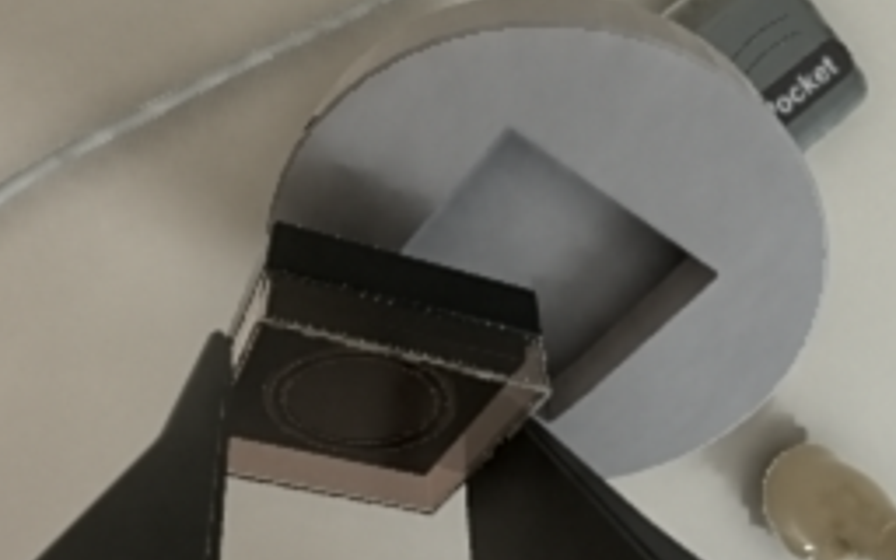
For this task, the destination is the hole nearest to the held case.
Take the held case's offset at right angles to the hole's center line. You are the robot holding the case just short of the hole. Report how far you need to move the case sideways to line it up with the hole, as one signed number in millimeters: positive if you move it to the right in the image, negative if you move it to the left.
+26.6 mm
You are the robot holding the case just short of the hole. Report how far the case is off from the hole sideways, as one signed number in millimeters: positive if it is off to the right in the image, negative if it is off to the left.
-26.6 mm
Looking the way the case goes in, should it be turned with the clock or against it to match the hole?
With it
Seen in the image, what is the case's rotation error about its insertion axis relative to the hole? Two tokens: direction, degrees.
anticlockwise 12
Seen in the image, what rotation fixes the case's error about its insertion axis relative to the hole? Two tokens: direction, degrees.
clockwise 12
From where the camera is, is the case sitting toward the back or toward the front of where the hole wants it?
back
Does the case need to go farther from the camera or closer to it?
Closer to the camera, by 4.8 mm.
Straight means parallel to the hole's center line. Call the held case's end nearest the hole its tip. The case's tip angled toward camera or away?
toward
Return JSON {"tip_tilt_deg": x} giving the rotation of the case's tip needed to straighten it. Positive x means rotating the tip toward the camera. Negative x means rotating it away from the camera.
{"tip_tilt_deg": -15}
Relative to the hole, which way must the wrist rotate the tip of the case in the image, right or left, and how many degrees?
Right, 8 degrees
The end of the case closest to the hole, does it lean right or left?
It leans left.
